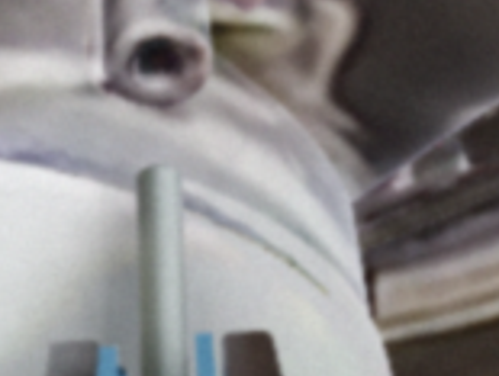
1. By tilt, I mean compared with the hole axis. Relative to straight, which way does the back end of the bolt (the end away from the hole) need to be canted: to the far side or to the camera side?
Camera side
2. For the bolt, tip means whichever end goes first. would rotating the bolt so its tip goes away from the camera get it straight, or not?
yes
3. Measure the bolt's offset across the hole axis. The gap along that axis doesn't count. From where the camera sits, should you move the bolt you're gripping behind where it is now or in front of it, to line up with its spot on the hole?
In front
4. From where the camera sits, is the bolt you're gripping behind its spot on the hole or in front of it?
Behind
